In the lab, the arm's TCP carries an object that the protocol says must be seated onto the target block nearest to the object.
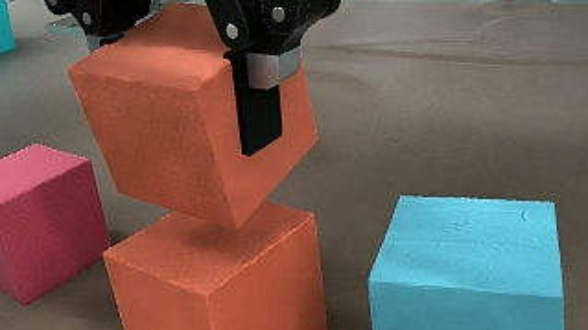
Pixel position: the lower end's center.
[218, 168]
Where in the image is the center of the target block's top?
[209, 231]
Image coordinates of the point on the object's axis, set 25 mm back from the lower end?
[204, 115]
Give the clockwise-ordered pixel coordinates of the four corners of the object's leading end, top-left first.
[115, 195], [204, 119], [320, 140], [237, 232]
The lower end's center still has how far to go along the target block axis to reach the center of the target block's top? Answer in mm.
22.3 mm
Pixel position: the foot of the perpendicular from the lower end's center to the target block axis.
[199, 182]
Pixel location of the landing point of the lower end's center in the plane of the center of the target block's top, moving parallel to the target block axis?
[227, 216]
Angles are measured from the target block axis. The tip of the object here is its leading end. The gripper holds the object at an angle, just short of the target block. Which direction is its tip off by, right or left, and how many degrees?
Right, 4 degrees
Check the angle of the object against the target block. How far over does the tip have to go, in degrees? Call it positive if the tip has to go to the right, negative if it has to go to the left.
-4°
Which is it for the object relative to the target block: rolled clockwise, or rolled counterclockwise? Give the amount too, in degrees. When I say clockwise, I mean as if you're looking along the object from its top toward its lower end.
6° counterclockwise
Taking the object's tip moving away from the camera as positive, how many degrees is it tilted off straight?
10°
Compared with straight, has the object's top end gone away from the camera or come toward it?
Toward
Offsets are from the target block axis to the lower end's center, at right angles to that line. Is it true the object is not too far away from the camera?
No
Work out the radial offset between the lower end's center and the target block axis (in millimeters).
13.2
